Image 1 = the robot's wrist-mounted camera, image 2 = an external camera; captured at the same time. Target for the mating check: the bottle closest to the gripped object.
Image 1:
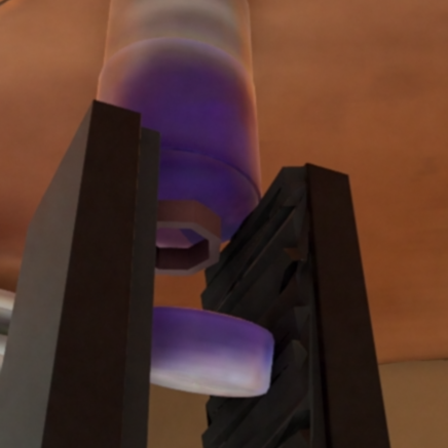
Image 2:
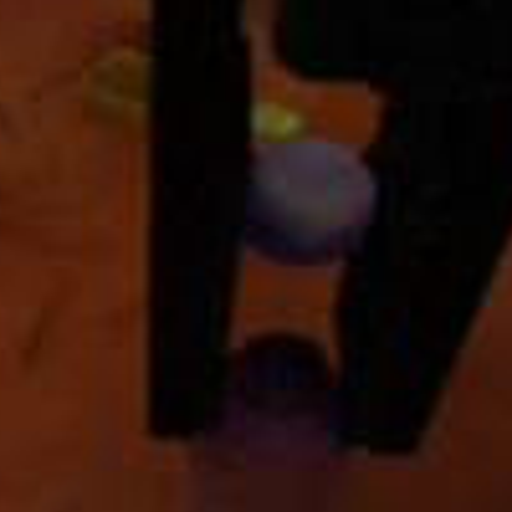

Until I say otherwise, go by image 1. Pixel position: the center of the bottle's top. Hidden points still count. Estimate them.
(174, 249)
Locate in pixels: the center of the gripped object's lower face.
(203, 323)
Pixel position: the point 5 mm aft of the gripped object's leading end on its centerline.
(197, 364)
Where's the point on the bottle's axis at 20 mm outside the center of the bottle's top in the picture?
(170, 380)
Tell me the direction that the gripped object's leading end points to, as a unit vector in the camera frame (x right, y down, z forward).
[0.13, -0.90, 0.41]
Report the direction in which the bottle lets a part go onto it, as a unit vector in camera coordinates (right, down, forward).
[-0.03, -0.73, 0.69]
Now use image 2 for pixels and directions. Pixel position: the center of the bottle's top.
(283, 364)
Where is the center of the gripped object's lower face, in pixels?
(299, 216)
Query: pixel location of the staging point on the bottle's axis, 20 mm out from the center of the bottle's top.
(306, 259)
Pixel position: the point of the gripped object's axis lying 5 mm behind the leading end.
(305, 197)
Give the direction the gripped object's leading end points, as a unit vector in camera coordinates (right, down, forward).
[0.05, 0.33, 0.94]
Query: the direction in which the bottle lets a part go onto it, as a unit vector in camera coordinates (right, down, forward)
[0.01, 0.65, 0.76]
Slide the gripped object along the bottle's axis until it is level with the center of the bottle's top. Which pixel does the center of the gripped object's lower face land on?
(280, 310)
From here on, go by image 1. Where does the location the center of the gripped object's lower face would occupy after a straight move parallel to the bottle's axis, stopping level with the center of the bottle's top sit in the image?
(203, 205)
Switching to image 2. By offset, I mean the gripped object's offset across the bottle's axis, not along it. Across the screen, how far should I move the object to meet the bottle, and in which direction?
2.0 mm to the right
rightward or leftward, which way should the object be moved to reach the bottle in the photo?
rightward
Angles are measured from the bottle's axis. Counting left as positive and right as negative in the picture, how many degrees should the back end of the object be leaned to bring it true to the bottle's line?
3°
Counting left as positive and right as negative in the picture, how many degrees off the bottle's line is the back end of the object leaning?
-3°
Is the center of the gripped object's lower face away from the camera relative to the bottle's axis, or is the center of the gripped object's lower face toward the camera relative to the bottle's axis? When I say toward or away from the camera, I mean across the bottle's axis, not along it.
Away
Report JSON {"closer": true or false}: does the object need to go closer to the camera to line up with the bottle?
{"closer": true}
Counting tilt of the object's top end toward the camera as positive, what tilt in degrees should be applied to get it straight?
-21°
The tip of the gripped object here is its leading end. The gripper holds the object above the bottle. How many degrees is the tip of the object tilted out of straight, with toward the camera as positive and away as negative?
-21°
